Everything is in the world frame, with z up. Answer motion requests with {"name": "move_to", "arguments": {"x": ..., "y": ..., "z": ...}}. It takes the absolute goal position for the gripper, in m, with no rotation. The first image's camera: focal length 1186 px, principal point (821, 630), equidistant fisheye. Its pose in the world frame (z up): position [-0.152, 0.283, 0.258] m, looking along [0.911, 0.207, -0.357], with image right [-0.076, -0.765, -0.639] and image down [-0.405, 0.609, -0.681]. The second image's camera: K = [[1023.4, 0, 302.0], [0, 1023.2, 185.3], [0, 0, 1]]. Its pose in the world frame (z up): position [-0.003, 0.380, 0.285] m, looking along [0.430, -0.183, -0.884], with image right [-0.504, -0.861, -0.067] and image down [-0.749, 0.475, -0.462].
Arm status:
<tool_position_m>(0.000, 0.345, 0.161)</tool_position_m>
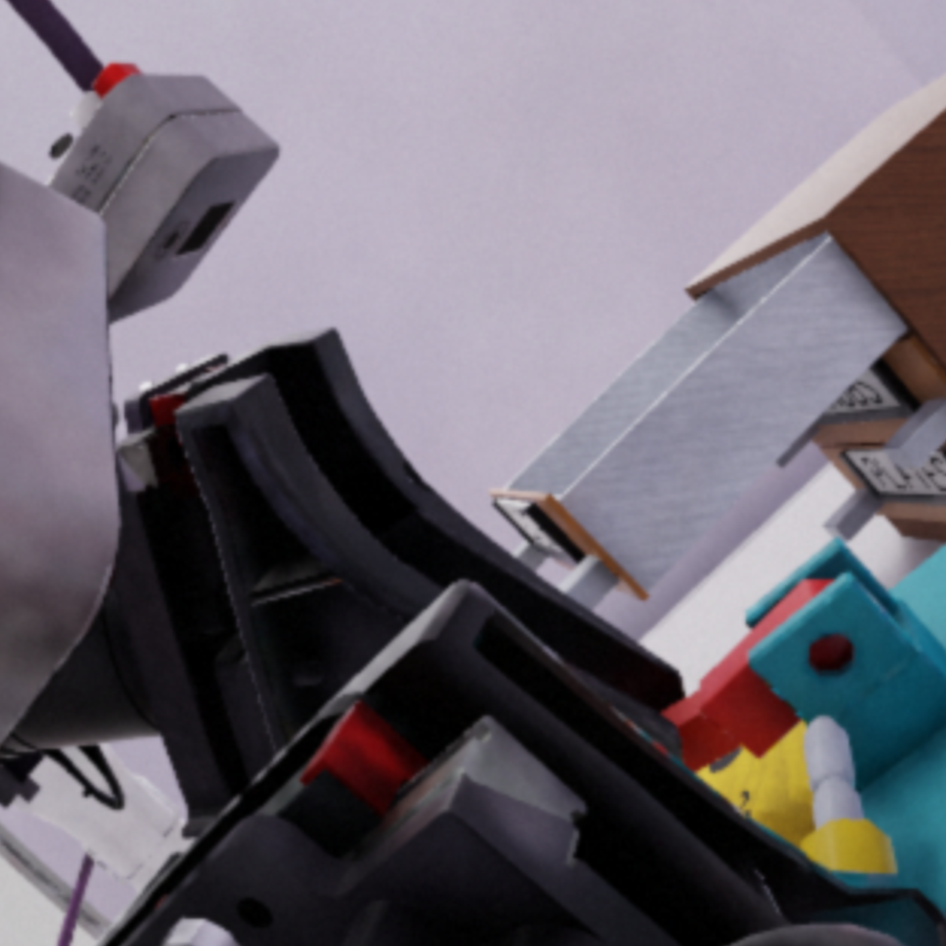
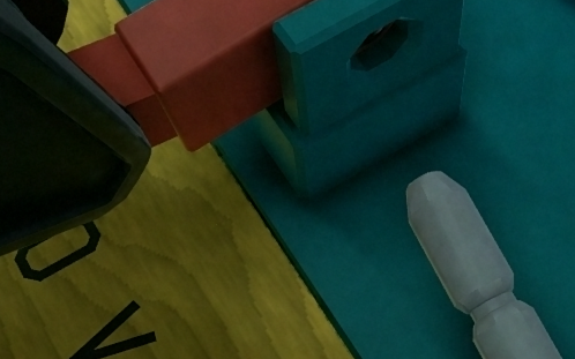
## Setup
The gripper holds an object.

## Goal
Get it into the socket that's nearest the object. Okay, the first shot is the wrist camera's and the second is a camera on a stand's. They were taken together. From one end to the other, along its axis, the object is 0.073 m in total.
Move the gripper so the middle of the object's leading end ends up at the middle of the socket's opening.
{"name": "move_to", "arguments": {"x": 0.019, "y": 0.339, "z": 0.163}}
